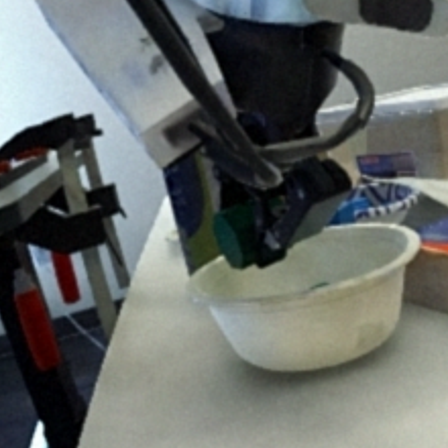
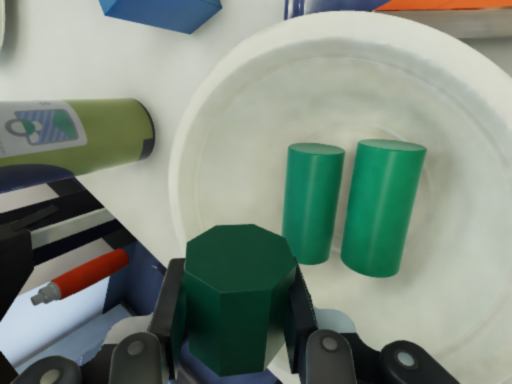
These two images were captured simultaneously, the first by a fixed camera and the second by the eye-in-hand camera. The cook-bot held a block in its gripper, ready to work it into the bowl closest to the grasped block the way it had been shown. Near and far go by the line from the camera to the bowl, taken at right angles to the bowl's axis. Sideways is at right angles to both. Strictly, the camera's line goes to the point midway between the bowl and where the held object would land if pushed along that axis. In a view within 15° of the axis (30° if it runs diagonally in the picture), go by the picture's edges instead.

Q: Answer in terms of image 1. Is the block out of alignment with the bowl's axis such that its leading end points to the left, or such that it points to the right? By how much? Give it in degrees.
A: right, 6 deg
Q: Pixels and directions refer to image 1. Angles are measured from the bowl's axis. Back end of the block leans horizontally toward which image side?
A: Left
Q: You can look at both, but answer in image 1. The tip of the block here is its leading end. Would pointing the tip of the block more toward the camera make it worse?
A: Yes
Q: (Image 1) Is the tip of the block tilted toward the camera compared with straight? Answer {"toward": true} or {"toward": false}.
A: {"toward": true}
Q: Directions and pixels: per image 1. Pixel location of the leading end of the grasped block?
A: (262, 257)
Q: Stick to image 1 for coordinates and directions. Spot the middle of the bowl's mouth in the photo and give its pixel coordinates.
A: (301, 258)
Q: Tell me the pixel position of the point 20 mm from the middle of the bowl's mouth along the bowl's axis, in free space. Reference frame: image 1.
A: (295, 228)
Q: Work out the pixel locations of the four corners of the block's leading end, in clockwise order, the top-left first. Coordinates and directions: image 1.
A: (230, 268), (282, 245), (295, 246), (242, 270)
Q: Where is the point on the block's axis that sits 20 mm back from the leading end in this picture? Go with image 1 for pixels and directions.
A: (253, 229)
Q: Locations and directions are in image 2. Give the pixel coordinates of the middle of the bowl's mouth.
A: (307, 234)
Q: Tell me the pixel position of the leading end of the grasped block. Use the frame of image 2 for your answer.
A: (265, 269)
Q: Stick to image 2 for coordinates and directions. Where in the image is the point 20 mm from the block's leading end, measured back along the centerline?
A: (236, 296)
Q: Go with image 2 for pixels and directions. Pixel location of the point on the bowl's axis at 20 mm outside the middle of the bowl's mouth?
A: (285, 256)
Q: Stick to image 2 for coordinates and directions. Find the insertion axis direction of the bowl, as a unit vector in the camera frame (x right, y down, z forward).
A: [0.52, -0.27, 0.81]
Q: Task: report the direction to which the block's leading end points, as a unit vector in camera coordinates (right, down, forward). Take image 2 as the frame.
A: [0.59, -0.32, 0.74]
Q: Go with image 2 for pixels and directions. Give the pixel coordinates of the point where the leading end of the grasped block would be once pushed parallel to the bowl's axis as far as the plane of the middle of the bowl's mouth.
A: (271, 264)
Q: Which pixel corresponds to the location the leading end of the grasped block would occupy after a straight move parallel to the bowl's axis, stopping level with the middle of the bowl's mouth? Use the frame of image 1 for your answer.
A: (264, 264)
